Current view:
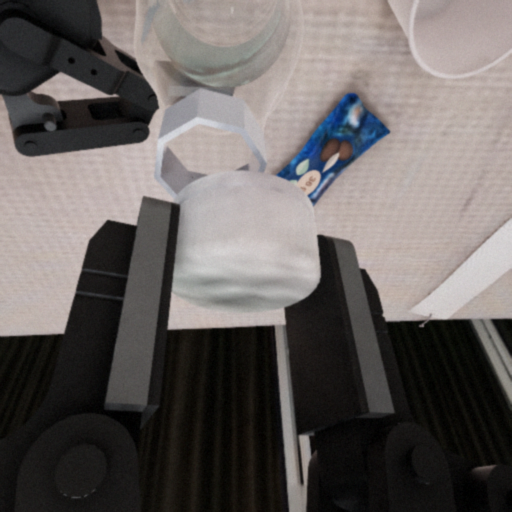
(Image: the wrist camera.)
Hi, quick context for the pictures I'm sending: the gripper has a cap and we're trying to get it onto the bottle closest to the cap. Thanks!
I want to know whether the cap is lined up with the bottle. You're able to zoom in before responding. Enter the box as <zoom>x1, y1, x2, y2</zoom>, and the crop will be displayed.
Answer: <zoom>120, 50, 420, 350</zoom>
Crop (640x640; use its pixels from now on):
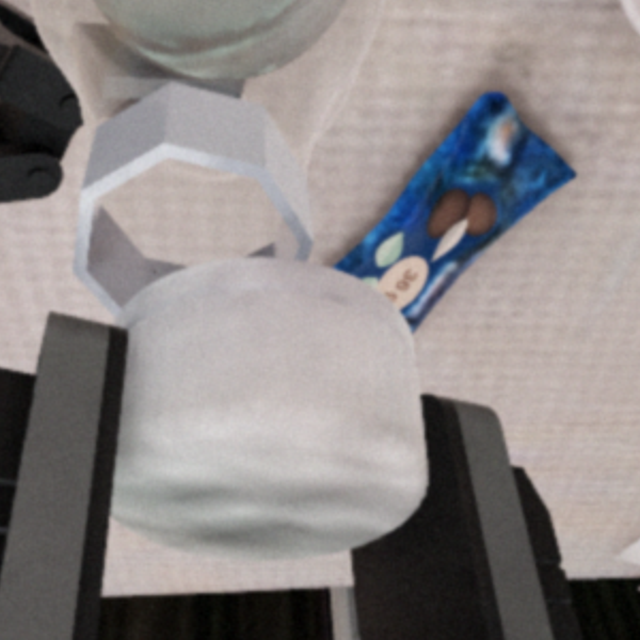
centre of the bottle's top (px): [191, 257]
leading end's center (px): [262, 358]
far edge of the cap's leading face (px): [255, 433]
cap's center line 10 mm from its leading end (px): [261, 442]
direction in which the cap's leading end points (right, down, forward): [-0.01, -0.87, 0.49]
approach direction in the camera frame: [-0.04, -0.74, 0.67]
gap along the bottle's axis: 10.3 mm
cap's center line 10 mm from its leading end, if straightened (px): [263, 428]
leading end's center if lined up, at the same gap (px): [187, 317]
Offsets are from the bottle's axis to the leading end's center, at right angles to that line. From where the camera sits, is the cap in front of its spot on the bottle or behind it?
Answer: behind
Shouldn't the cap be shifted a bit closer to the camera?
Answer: Yes
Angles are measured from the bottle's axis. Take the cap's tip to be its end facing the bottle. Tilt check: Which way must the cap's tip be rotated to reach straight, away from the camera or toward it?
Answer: The tip must be rotated 13° away from the camera.
